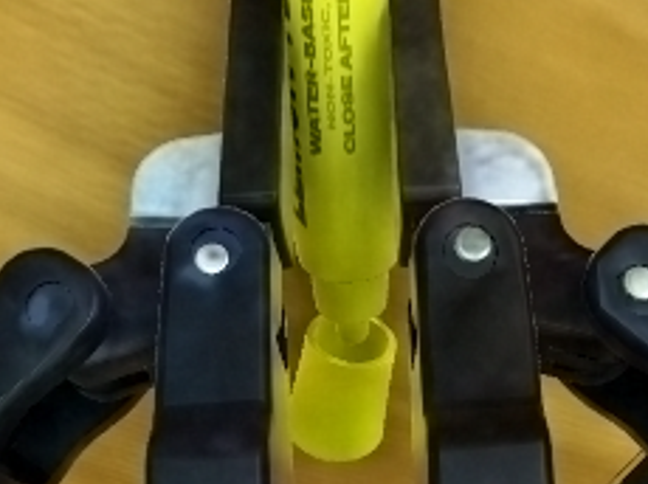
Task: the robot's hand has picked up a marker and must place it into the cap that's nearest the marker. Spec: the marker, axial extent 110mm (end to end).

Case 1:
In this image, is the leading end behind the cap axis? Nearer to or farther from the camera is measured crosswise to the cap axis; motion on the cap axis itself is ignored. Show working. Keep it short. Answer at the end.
Leading end at (353, 342), cap at (351, 337)
Gap along the axis ≈ 0.4 mm
Pushed straight in, it lands at (353, 344)
Its miss has a component of 6.0 px toward the viewer
Scale that way ≈ 3.58 px/mm
Offset = 6.0 / 3.58 = 1.7 mm
=> no

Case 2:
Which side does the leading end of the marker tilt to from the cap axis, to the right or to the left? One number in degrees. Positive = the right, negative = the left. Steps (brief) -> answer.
Leading end at (353, 342)
50 mm back along its center line: (338, 80)
If it were straight, that would be at (406, 83)
The difference has a component of 66.9 px to the left
At about 6.8 px/mm, that's 66.9 / 6.8 = 9.8 mm
Its tail end leans asin(9.8 / 50) = 11° that way, so its leading end points to the right
=> 11

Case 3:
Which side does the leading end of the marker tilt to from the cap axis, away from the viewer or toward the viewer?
away

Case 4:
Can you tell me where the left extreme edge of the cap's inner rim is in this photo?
(314, 330)

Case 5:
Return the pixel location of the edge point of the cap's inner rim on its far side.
(356, 315)

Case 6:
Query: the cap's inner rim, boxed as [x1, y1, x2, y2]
[314, 314, 388, 362]

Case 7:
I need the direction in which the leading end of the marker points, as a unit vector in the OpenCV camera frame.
[0.03, 0.94, 0.35]

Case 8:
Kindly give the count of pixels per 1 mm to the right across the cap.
5.7

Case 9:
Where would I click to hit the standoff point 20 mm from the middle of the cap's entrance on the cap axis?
(370, 245)

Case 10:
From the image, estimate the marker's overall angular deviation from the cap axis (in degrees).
12 degrees
